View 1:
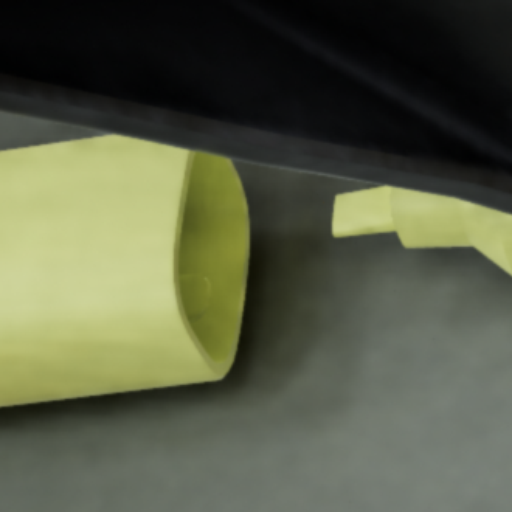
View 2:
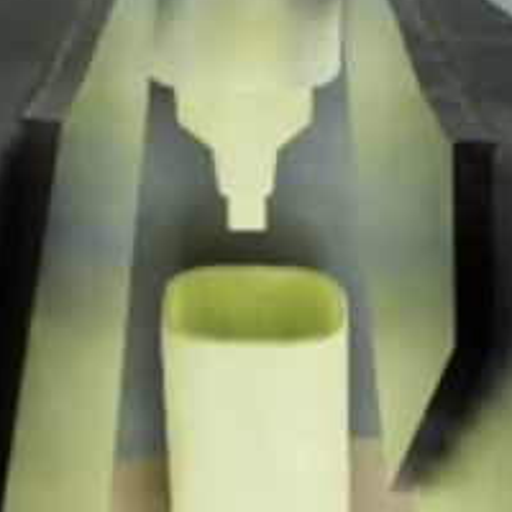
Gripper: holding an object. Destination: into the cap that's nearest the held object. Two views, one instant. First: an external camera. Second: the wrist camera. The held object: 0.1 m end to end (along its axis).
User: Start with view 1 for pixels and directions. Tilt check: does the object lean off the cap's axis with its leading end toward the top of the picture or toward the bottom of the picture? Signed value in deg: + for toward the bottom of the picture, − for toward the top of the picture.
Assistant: 0
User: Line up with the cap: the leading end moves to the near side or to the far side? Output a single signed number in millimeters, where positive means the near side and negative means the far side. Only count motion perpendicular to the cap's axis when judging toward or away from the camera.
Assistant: -0.9
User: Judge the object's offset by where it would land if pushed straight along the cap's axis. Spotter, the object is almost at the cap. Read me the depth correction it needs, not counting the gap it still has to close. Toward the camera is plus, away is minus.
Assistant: -0.9 mm
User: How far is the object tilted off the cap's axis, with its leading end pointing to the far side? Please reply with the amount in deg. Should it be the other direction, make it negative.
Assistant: 1
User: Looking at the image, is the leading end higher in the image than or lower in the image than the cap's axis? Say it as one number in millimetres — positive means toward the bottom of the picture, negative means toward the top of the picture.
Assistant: -1.5
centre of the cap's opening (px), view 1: (213, 249)
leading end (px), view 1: (335, 216)
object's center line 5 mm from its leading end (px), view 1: (390, 208)
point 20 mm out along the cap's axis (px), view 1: (430, 219)
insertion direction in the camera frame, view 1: [-0.99, 0.13, 0.08]
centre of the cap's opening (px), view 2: (253, 303)
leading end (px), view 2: (246, 227)
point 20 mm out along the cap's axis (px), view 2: (248, 160)
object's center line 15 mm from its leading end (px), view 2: (244, 118)
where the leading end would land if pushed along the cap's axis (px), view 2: (249, 311)
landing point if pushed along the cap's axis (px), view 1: (207, 233)
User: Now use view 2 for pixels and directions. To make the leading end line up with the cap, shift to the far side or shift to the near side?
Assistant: far side
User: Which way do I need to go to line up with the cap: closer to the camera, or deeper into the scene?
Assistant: Deeper into the scene.
